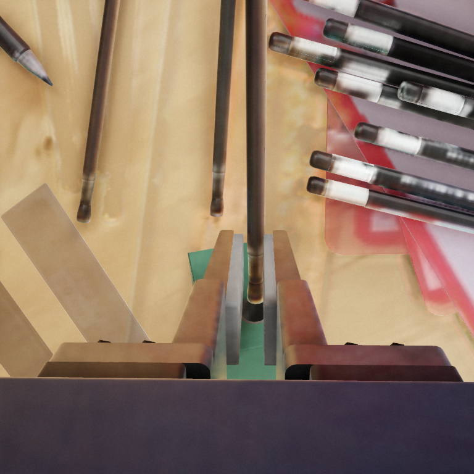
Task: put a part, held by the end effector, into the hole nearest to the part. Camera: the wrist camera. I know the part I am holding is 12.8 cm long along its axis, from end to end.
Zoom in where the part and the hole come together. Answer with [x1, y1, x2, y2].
[200, 220, 330, 350]
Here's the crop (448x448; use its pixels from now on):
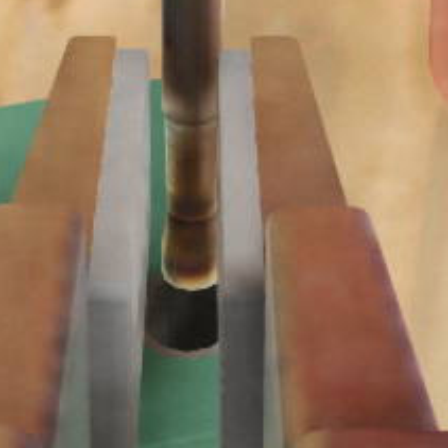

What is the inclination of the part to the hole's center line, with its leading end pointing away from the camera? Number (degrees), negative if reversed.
-13

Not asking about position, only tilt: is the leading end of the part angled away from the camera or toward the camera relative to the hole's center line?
toward

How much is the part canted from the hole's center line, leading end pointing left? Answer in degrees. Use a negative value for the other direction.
1

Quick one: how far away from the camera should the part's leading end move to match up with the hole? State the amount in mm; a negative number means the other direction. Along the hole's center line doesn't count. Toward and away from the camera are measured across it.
-2.0

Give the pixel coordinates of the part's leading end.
(192, 271)

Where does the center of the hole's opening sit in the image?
(187, 312)

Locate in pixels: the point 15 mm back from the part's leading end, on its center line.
(192, 144)

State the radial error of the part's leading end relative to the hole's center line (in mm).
2.1 mm
